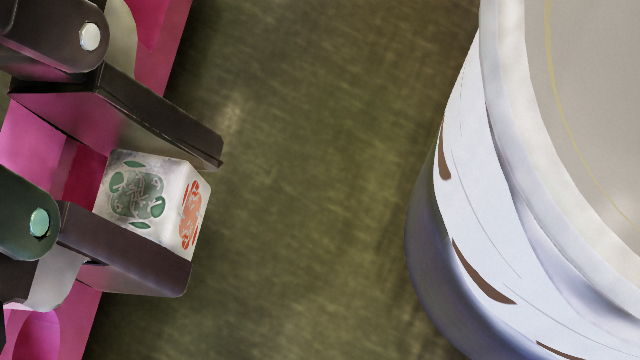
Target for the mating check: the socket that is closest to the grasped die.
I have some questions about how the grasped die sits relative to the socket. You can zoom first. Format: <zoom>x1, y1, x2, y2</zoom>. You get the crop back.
<zoom>0, 50, 270, 320</zoom>
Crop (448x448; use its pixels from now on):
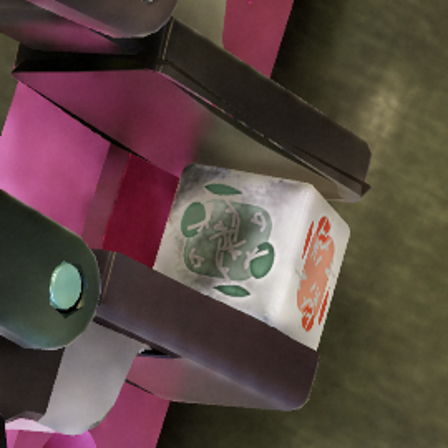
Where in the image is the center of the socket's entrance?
(155, 199)
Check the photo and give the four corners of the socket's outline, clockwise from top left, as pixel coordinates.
(146, 99), (208, 153), (163, 296), (99, 247)
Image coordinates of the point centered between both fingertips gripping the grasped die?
(268, 272)
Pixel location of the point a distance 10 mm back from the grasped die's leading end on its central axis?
(269, 267)
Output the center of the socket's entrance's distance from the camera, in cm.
41.4 cm
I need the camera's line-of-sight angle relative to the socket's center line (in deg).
62.9
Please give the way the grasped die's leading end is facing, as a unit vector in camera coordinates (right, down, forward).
[-0.94, -0.18, 0.28]
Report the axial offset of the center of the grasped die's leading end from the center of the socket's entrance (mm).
8
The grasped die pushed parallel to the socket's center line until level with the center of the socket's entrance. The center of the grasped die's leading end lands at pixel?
(115, 236)
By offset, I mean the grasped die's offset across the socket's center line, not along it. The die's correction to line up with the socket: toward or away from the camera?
Away
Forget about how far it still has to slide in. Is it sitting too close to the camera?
Yes
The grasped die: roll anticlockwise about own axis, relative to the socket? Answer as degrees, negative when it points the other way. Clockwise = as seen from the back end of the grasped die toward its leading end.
0.1
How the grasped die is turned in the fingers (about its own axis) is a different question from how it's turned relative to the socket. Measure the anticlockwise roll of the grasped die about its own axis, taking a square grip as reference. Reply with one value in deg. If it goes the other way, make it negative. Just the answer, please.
-0.7
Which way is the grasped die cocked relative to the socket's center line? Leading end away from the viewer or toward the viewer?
Toward
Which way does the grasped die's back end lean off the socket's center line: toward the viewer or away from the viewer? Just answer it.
Away
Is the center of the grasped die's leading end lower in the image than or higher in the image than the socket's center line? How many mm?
5 mm lower
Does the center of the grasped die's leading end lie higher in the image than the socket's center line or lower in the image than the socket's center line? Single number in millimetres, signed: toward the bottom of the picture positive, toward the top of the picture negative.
5
